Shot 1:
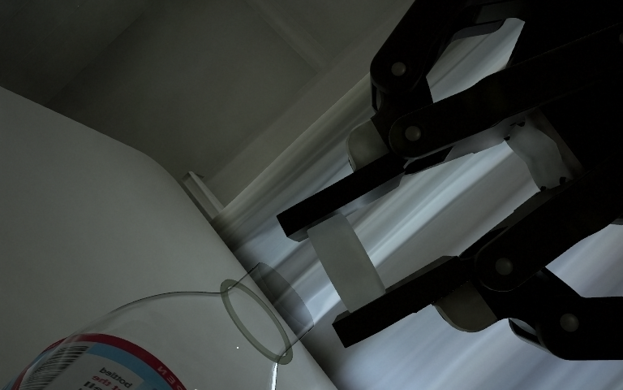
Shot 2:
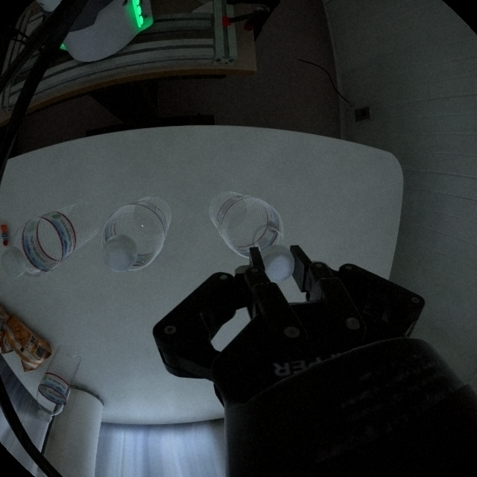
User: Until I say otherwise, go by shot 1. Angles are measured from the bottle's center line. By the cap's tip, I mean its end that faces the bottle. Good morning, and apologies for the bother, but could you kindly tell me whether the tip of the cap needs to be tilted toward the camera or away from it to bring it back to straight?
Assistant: Away
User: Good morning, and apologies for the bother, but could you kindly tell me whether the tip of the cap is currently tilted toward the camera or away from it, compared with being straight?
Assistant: Toward
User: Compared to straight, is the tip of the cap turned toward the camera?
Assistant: Yes
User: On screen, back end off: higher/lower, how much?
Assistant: Lower, 13°
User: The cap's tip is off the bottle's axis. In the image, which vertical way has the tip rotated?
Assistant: Up
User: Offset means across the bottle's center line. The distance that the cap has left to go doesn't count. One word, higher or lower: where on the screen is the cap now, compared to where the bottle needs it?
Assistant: lower
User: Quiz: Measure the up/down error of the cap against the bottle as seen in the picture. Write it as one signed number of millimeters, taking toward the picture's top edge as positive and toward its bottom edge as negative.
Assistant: -3.2 mm
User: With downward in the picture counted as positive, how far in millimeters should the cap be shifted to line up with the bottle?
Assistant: -3.2 mm
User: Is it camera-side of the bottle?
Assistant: No.
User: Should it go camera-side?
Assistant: Yes.
